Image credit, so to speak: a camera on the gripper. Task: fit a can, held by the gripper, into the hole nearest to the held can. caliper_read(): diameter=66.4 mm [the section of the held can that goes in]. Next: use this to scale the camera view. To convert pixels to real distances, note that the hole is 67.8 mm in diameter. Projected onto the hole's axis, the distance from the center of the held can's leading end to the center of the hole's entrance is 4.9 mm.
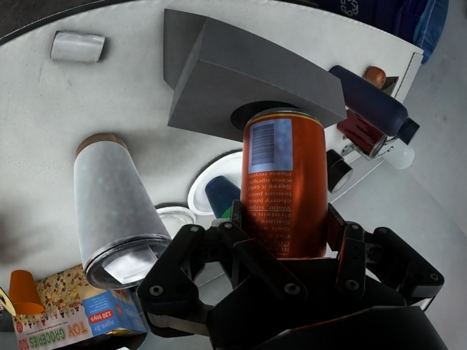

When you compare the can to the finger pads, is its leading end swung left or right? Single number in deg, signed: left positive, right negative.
-0.4
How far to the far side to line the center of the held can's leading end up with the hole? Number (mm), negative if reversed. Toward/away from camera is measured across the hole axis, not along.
8
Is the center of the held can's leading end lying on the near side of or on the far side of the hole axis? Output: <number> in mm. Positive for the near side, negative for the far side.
8
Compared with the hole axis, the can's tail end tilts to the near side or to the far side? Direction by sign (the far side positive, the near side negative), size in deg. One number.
0.7
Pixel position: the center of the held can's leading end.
(283, 122)
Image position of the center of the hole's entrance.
(268, 121)
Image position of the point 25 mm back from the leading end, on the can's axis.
(284, 150)
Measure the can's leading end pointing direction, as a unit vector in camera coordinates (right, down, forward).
[0.07, -0.98, 0.21]
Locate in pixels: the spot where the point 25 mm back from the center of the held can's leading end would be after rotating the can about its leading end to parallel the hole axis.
(284, 150)
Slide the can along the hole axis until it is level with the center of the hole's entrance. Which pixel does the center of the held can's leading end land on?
(283, 117)
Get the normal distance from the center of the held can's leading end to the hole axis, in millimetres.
15
